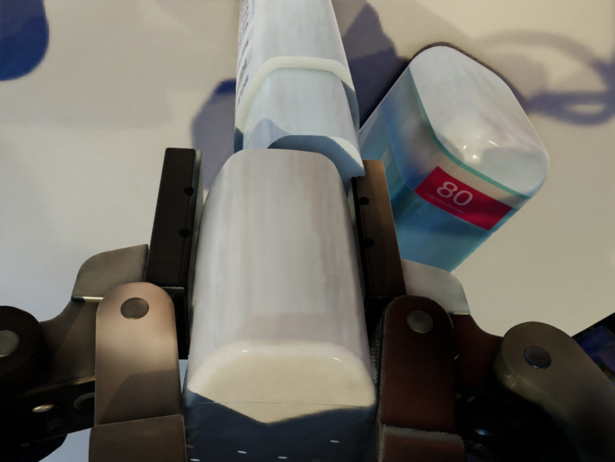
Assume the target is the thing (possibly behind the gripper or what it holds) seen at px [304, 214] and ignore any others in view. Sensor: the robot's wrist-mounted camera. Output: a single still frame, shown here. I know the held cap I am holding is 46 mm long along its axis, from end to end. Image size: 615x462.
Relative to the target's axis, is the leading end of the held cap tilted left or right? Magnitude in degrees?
right, 2°

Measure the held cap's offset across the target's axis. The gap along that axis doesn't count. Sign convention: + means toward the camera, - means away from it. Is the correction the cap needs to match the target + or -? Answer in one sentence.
The correction is -.

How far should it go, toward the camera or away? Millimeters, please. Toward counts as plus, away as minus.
-0.6 mm

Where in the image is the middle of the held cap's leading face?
(274, 241)

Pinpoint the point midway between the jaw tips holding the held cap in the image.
(273, 188)

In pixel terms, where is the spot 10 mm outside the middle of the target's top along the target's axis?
(308, 247)

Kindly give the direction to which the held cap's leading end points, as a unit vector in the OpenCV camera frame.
[-0.05, -0.67, 0.74]

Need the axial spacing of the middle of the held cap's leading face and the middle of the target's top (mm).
8.0 mm

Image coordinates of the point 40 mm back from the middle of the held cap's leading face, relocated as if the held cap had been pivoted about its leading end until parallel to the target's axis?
(283, 414)

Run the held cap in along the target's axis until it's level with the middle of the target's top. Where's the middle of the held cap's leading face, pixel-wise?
(272, 215)

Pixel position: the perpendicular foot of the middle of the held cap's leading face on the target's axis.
(307, 240)

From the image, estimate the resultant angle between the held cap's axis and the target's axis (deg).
2°
